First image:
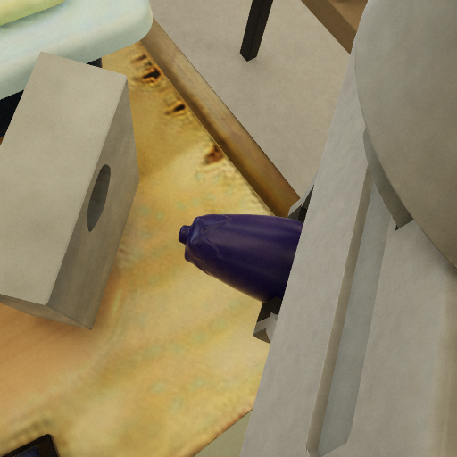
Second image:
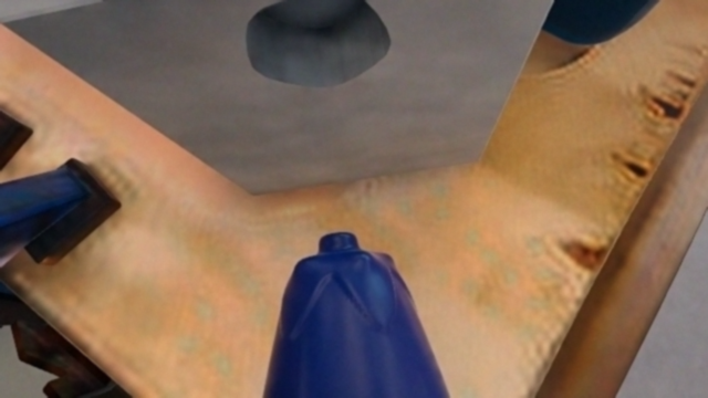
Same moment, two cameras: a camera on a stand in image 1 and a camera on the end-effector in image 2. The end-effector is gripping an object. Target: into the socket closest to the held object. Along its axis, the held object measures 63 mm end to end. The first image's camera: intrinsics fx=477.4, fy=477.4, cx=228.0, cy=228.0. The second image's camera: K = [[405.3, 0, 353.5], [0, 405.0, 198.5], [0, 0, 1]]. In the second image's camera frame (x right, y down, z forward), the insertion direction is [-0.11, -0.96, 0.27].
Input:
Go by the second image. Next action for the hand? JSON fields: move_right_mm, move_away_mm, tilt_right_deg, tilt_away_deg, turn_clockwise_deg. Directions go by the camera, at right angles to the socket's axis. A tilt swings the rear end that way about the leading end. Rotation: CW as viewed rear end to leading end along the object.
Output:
{"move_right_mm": 0.1, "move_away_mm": -12.0, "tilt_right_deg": 0, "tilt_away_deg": -3, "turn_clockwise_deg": 0}
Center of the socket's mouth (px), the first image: [99, 197]
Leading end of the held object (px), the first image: [179, 232]
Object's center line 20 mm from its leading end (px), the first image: [227, 246]
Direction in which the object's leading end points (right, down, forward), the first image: [-0.96, -0.27, -0.10]
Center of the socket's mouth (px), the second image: [318, 48]
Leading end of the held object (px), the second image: [337, 233]
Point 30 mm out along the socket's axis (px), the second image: [335, 209]
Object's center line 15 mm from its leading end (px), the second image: [346, 316]
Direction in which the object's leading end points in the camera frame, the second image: [-0.11, -0.97, 0.22]
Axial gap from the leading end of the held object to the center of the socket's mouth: 31.4 mm
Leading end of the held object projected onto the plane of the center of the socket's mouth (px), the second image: [321, 84]
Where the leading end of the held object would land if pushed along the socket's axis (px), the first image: [101, 212]

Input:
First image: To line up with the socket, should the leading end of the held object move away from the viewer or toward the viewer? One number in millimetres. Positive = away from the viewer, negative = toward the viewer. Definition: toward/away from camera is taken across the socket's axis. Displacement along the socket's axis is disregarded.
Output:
-10.7

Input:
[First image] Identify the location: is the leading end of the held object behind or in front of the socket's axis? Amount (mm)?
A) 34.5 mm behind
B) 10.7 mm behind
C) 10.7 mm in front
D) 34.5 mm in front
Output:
B
